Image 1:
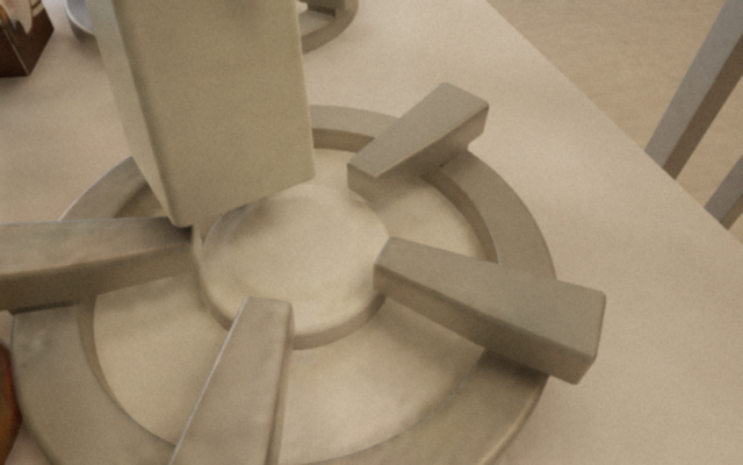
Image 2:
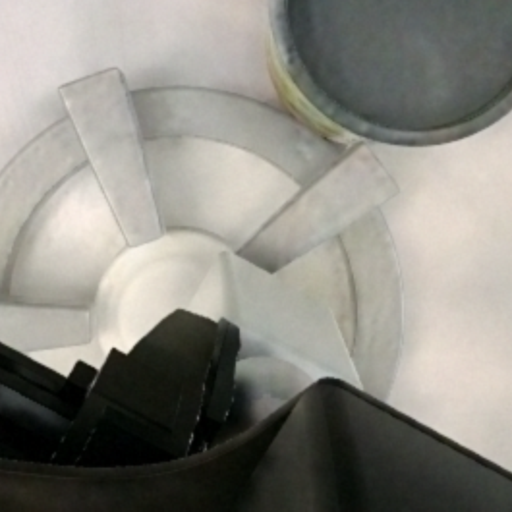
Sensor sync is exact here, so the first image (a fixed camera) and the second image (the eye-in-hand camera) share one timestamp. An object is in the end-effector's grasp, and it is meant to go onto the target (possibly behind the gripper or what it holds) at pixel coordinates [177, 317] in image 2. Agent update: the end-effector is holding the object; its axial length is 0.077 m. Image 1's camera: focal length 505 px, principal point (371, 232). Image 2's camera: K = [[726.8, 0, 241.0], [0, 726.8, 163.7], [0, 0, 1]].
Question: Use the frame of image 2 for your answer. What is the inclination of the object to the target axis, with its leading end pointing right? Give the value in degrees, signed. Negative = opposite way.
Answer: -2
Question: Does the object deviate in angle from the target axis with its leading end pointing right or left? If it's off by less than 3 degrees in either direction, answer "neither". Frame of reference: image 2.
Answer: neither
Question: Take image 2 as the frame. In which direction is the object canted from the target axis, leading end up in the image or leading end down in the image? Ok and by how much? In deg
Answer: 4 degrees up
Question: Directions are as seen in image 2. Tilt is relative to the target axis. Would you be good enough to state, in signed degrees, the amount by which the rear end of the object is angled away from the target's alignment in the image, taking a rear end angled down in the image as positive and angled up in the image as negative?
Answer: +4°
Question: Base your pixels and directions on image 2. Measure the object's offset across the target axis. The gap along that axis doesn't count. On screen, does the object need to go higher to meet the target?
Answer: Yes
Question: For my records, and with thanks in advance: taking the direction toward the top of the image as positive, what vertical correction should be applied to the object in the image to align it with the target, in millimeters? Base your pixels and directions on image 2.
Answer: +1.1 mm
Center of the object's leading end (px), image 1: (222, 163)
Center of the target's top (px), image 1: (295, 240)
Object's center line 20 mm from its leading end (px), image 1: (205, 85)
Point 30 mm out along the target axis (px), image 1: (282, 143)
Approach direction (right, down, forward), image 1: [-0.03, 0.66, 0.75]
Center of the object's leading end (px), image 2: (246, 333)
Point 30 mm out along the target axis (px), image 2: (168, 342)
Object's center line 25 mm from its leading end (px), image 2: (252, 366)
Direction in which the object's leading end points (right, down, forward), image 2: [-0.05, -0.06, 1.00]
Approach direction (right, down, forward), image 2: [-0.02, 0.01, 1.00]
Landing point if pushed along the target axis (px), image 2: (245, 320)
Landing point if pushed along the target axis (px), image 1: (234, 211)
